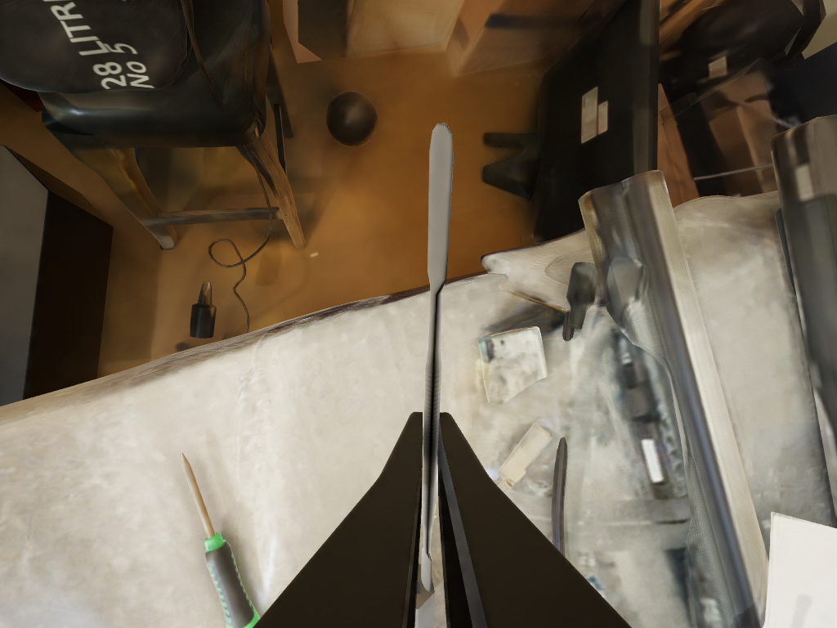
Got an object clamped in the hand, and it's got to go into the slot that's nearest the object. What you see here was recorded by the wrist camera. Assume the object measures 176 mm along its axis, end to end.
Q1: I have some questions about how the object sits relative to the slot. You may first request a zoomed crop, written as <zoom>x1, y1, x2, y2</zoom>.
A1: <zoom>370, 528, 470, 628</zoom>
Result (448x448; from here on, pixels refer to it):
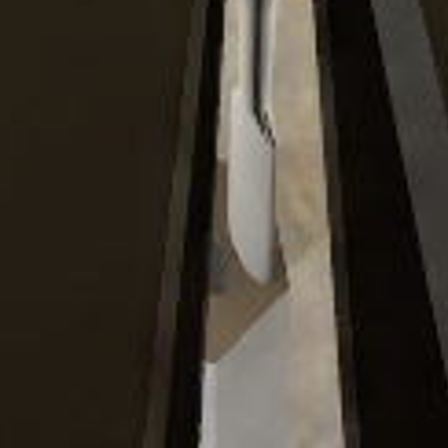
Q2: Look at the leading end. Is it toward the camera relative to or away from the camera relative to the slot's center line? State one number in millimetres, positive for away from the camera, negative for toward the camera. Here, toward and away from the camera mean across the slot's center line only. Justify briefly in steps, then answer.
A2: Leading end at (248, 268), slot at (196, 249)
Gap along the axis ≈ 0.5 mm
Pushed straight in, it lands at (248, 271)
Its miss has a component of 22.1 px toward the camera
Scale that way ≈ 12.16 px/mm
Offset = 22.1 / 12.16 = 1.8 mm
Answer: -1.8
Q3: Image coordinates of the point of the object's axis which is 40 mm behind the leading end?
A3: (256, 49)
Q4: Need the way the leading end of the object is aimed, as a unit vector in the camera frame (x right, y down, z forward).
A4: [0.00, 0.84, 0.54]
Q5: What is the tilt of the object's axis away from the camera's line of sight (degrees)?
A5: 21 degrees
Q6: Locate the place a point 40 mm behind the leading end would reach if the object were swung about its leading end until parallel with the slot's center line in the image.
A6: (251, 48)
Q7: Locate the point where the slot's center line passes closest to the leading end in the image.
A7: (196, 246)
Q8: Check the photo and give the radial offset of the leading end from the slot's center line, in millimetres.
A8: 5.2 mm
